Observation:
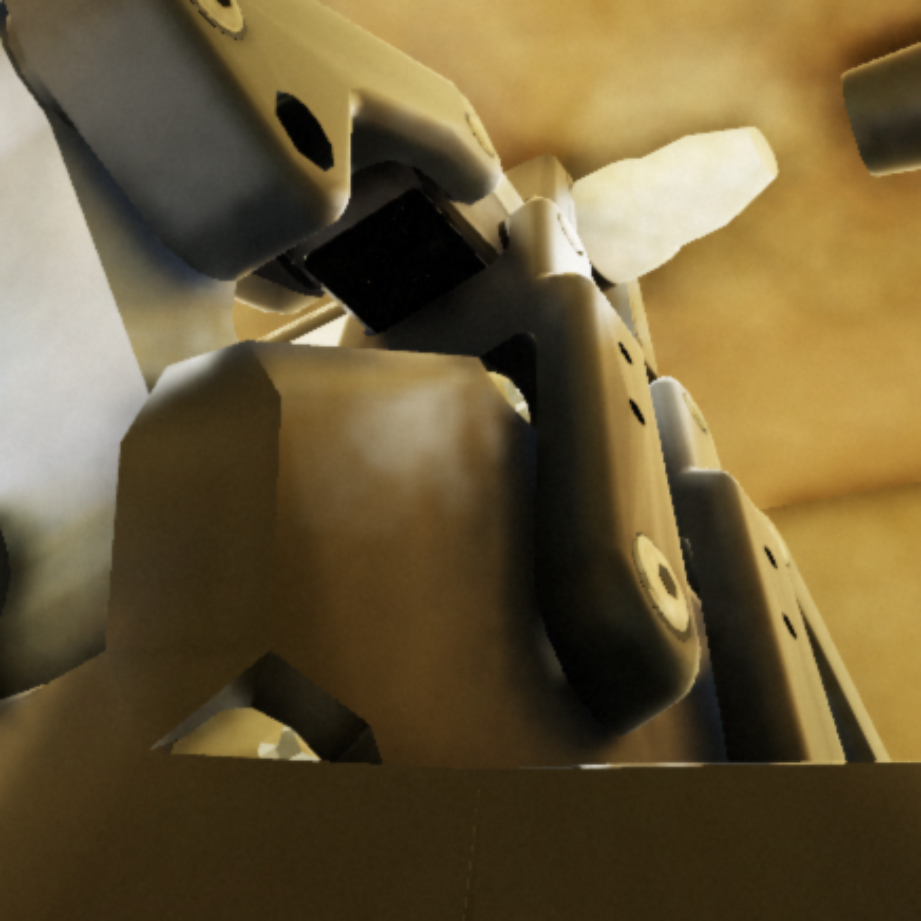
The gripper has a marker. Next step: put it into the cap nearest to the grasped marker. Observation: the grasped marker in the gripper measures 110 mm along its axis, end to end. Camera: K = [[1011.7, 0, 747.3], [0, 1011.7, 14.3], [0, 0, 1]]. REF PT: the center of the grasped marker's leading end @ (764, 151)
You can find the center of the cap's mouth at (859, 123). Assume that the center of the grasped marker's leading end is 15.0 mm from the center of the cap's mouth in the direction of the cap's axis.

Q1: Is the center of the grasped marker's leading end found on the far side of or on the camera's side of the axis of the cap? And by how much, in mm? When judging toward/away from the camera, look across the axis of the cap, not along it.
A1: Unclear from this view: probably between 6 mm to the camera's side and 4 mm to the far side. I'd look again from closer, or from another side.

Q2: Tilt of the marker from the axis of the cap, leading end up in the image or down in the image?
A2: Up

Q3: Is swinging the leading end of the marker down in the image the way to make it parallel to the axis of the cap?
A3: Yes

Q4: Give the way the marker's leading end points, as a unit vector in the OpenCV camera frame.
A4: [0.86, -0.46, -0.22]

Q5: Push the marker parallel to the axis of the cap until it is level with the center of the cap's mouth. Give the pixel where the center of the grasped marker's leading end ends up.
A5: (862, 124)

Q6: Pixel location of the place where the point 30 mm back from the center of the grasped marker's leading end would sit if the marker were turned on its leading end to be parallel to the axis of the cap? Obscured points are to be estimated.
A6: (580, 202)
